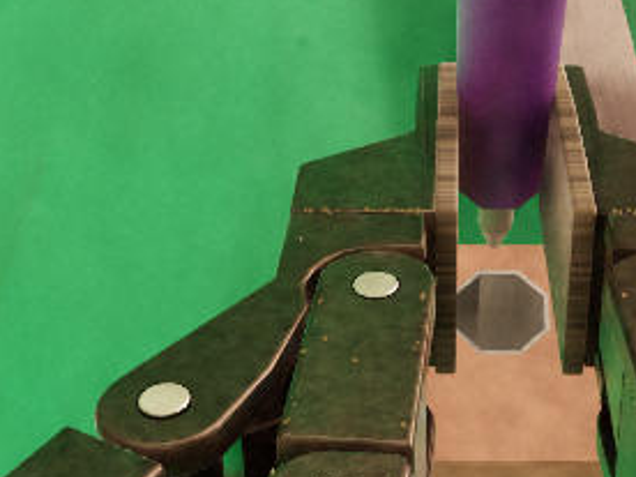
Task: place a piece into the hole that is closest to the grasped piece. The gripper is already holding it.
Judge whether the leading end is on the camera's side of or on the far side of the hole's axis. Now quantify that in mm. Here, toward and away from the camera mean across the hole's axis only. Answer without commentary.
3.2 mm to the far side
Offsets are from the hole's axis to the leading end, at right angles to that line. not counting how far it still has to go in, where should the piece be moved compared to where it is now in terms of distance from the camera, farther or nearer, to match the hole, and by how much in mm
nearer, 3.2 mm
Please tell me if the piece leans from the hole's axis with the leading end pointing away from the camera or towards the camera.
away
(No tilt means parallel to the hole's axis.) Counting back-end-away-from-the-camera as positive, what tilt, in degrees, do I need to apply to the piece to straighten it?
5 degrees
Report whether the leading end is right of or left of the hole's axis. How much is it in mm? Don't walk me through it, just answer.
1.4 mm left
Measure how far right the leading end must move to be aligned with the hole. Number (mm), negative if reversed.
1.4
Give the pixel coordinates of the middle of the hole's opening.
(499,311)
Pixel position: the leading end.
(493,243)
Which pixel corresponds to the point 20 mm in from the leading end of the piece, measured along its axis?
(499,160)
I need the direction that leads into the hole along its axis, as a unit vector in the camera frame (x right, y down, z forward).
[-0.01, 0.61, 0.79]
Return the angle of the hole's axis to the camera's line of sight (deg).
33
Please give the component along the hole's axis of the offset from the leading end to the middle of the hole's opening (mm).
11.7
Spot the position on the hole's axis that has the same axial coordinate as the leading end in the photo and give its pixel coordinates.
(503,263)
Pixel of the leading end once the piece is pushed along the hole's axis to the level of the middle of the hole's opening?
(490,291)
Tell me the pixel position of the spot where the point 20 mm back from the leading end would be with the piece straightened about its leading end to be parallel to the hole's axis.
(500,149)
